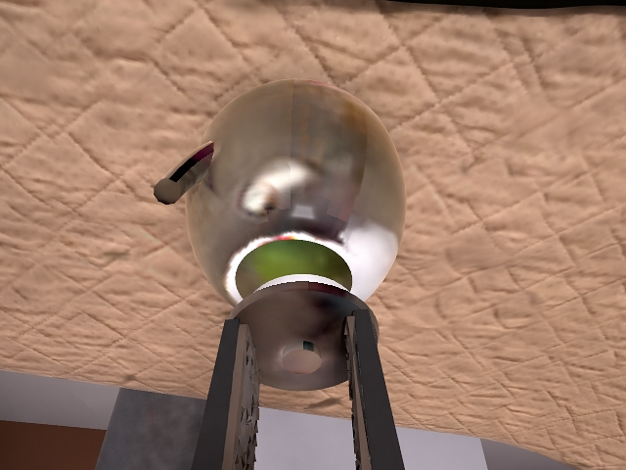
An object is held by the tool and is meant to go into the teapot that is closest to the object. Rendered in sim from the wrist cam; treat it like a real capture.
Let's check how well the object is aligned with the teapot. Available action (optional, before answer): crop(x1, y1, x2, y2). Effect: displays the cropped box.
crop(170, 120, 440, 390)
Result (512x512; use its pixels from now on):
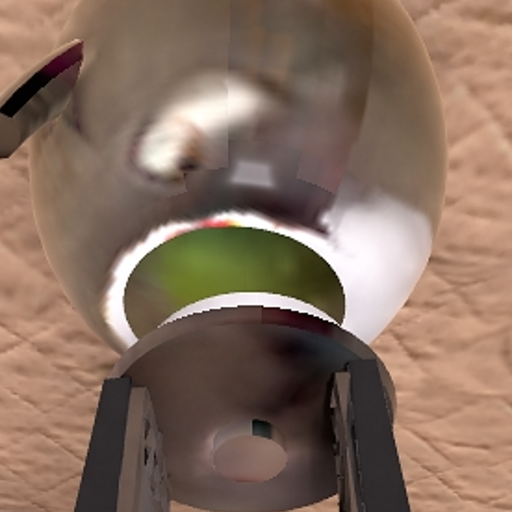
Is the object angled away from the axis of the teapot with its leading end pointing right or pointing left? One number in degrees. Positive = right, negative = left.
-1
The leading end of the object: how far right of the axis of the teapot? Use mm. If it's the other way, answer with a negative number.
2.8
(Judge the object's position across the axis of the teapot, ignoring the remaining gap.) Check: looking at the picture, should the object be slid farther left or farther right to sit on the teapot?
Farther left
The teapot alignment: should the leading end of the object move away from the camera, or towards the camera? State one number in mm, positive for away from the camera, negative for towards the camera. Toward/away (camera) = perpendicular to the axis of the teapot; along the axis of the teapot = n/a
3.4
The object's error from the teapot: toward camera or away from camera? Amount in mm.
Toward camera, 3.4 mm.
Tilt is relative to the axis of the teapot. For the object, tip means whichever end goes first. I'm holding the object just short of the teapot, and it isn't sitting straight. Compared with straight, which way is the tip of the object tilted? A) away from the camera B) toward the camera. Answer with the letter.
A
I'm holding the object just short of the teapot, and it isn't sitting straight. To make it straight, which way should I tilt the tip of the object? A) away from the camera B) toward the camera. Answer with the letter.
B
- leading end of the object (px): [249, 372]
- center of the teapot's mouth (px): [234, 308]
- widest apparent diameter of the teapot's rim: 223 px
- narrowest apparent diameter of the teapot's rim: 154 px
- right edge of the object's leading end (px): [357, 374]
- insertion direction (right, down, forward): [0.00, -0.67, 0.75]
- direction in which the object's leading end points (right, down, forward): [-0.02, -0.61, 0.79]
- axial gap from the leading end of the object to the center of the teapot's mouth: 17.4 mm
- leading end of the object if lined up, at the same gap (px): [231, 385]
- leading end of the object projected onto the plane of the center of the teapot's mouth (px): [251, 295]
